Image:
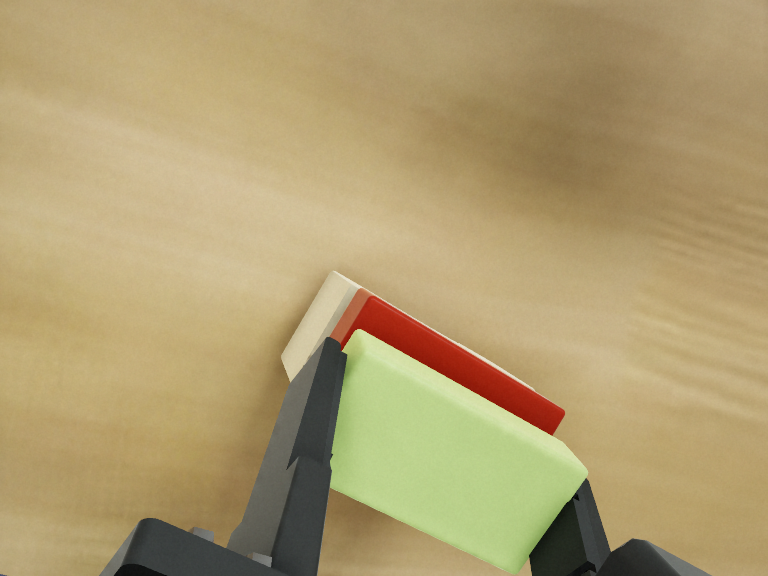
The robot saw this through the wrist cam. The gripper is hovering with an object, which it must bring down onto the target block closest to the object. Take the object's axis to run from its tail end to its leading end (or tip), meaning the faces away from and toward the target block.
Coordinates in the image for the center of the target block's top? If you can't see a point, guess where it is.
(443, 409)
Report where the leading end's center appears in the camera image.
(430, 439)
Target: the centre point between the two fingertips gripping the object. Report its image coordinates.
(444, 435)
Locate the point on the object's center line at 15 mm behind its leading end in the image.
(447, 471)
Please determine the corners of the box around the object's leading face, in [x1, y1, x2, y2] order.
[286, 325, 564, 539]
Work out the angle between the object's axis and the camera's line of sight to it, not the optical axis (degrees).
30°
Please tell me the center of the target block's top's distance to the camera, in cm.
16.9 cm
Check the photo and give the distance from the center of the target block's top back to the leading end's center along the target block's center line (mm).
4.2 mm
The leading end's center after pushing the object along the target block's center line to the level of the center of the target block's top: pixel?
(425, 432)
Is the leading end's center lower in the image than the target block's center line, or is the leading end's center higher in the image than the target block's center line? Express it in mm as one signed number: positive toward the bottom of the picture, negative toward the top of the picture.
5.4
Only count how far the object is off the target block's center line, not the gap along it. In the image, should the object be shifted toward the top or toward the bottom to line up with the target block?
Toward the top
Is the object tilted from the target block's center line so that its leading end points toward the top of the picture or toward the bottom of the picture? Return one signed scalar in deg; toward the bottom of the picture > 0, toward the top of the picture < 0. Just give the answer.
-6
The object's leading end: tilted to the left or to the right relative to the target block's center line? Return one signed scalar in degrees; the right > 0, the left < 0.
4
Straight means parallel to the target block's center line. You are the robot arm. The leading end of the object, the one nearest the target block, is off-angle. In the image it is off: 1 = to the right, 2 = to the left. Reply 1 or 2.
1
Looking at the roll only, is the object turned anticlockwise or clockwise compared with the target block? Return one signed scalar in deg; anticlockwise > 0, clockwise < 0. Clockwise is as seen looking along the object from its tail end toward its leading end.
1
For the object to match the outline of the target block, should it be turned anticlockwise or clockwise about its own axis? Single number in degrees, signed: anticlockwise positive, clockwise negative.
-1
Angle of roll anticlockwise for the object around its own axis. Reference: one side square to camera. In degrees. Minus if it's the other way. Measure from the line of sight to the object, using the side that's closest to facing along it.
32
